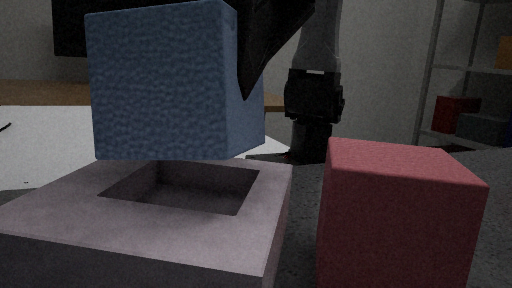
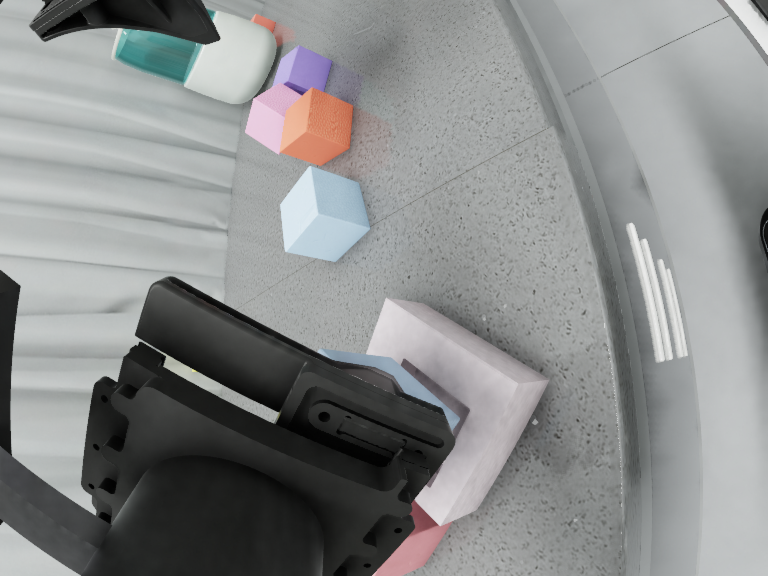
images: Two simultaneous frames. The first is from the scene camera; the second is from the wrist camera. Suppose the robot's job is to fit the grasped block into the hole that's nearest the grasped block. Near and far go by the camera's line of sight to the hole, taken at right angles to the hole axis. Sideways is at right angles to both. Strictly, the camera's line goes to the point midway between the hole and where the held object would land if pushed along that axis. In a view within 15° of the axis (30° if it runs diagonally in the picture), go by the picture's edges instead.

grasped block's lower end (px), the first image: [190, 151]
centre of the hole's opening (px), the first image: [189, 181]
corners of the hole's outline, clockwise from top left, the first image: [95, 195], [157, 157], [260, 170], [235, 216]
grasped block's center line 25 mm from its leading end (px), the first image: [187, 94]
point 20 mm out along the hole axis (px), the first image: [190, 138]
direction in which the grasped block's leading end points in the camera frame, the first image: [0.04, 0.99, 0.10]
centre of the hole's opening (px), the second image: [416, 422]
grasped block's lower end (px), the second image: [399, 425]
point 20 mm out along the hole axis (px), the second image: [391, 426]
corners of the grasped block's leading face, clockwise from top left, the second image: [391, 356], [461, 418], [406, 493], [347, 428]
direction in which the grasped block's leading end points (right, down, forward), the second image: [0.63, 0.21, 0.75]
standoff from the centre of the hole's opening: 0.014 m
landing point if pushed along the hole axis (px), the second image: [416, 422]
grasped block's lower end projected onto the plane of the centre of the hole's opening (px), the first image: [189, 181]

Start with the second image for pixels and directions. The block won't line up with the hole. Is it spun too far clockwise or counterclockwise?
It's spun 5° too far clockwise.

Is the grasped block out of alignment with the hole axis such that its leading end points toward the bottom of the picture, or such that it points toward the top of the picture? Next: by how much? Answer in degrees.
1° down

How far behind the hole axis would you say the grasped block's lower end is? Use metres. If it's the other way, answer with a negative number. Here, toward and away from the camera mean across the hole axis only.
0.000

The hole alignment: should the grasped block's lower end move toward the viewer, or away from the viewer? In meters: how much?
0.000 m

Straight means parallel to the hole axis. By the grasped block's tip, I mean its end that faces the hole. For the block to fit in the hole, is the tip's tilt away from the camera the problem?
Yes

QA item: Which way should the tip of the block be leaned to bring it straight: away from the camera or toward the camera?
The tip should be leaned 11° toward the camera.

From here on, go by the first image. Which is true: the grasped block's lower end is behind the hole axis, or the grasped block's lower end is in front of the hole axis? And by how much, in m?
0.000 m

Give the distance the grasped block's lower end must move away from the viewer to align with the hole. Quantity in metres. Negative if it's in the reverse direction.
0.000

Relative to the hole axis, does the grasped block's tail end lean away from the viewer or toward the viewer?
away

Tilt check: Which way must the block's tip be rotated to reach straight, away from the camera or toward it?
The tip must be rotated 9° away from the camera.
